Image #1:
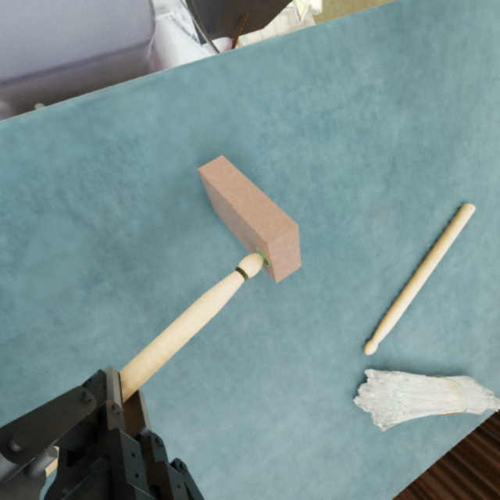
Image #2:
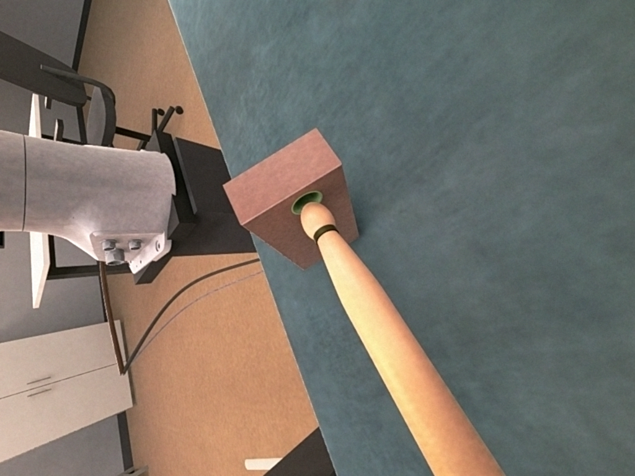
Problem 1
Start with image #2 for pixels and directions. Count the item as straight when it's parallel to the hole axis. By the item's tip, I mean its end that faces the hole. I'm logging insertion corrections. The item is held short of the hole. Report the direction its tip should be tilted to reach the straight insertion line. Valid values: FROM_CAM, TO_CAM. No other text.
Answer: TO_CAM
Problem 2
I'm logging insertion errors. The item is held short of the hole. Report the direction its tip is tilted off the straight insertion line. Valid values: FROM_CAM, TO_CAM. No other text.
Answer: FROM_CAM
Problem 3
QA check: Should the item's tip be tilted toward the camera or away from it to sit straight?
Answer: The tip should be tilted 11° toward the camera.
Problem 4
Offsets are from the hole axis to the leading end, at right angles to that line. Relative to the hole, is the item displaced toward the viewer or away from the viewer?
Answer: Away from the viewer
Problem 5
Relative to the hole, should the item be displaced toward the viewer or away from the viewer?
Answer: Toward the viewer
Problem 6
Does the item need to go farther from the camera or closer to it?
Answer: Closer to the camera, by 1.8 mm.
